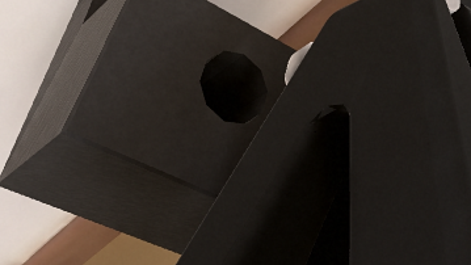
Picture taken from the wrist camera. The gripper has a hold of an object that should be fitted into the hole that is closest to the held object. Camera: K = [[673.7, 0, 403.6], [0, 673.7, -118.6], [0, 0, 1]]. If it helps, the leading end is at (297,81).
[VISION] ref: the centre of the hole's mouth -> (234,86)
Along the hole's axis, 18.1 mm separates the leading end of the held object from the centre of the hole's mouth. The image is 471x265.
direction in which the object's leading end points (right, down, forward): [-0.67, 0.50, 0.55]
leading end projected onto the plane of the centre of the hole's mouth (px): (220,129)

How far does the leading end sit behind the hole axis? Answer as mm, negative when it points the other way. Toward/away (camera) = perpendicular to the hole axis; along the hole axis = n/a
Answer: -6

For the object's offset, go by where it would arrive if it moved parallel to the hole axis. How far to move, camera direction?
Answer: 6 mm away from the camera.
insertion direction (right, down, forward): [-0.67, 0.52, 0.52]
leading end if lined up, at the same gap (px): (308,36)

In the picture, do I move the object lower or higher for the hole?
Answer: Move it higher in the picture.

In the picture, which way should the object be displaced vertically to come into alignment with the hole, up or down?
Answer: Up
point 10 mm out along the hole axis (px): (274,60)
